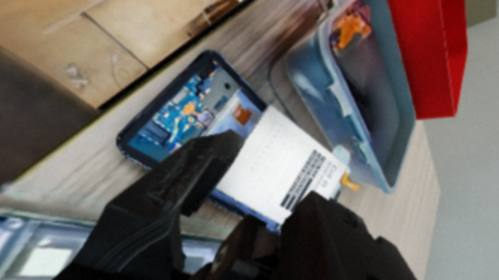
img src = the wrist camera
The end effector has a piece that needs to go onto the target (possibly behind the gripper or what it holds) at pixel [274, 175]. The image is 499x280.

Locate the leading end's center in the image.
[289, 176]
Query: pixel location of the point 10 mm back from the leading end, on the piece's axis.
[294, 177]
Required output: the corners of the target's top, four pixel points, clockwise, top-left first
[102, 146], [211, 42], [342, 186], [314, 257]
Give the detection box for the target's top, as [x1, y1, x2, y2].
[102, 42, 342, 257]
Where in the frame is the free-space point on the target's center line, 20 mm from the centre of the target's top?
[292, 176]
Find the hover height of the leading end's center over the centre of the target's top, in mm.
17.1
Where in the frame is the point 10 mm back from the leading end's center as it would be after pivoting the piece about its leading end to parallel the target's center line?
[299, 176]
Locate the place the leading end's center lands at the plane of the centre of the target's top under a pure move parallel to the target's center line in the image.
[274, 174]
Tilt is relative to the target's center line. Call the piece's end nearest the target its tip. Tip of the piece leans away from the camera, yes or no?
Yes
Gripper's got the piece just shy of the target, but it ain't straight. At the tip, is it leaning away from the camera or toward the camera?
Away
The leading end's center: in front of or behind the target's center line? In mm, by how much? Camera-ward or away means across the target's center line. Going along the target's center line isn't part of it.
0.6 mm in front
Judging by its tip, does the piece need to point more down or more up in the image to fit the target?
down
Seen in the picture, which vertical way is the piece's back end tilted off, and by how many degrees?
Down, 3°
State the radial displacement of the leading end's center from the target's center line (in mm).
0.7
